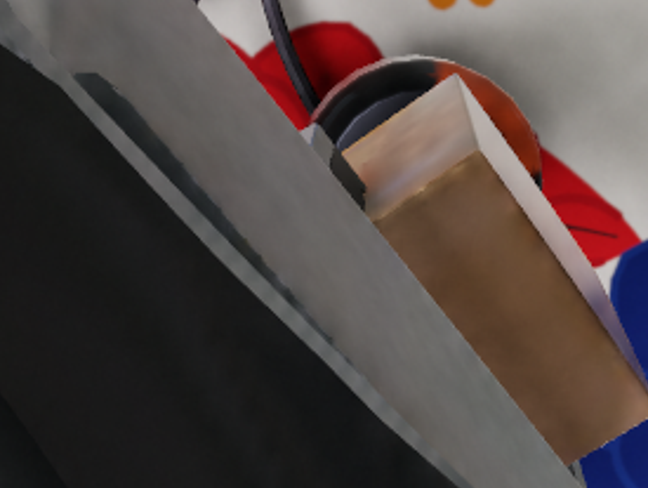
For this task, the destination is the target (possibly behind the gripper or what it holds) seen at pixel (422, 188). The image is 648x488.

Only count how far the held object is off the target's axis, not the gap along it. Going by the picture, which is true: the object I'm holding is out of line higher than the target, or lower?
lower
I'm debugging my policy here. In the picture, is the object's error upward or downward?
Downward
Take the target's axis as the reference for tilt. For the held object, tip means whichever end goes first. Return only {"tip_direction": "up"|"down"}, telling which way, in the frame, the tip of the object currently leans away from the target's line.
{"tip_direction": "up"}
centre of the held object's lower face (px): (423,249)
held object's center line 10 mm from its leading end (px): (424,268)
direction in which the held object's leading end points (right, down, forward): [0.05, -0.38, 0.93]
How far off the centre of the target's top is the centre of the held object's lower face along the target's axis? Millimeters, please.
Hard to tell from nearly end-on: roughly 0 to 22 mm. A side view would settle it.
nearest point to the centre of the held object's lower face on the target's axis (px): (430,202)
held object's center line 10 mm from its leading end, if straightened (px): (429,262)
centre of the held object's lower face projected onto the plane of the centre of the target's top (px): (415,232)
